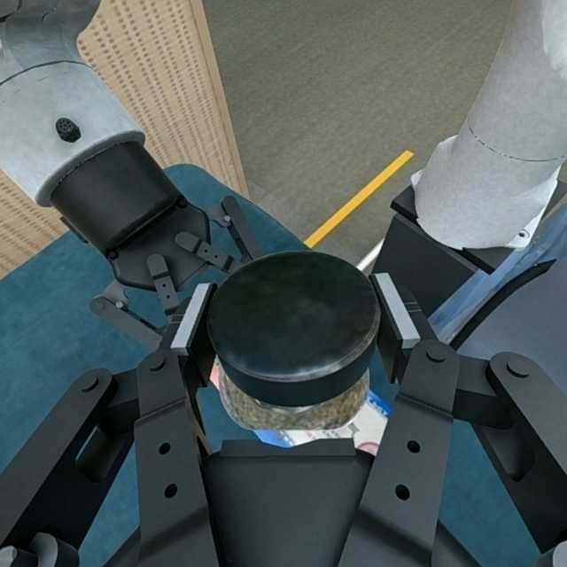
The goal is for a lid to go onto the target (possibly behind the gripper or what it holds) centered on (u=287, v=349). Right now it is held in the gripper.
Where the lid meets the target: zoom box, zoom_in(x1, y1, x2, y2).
zoom_in(170, 230, 430, 490)
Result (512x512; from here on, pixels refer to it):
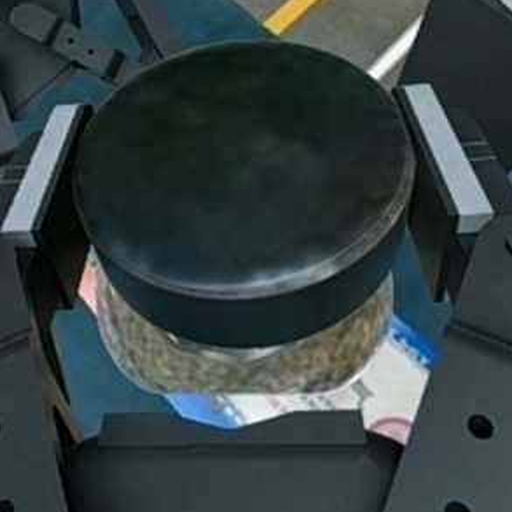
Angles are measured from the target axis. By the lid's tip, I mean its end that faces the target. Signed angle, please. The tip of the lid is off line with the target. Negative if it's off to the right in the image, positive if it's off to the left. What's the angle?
-3°
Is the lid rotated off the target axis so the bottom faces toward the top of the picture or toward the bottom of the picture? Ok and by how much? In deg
Down, 21 degrees
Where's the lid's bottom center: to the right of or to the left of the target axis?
Right
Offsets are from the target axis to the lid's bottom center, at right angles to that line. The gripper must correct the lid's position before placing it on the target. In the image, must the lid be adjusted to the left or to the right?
To the left
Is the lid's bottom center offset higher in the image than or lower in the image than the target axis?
Higher
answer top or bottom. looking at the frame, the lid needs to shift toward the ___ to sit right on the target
bottom
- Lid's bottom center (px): (247, 203)
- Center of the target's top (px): (232, 235)
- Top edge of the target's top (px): (231, 127)
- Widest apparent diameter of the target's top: 236 px
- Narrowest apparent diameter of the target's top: 231 px
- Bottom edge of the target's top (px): (232, 364)
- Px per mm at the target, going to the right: 4.0
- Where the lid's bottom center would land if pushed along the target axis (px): (250, 230)
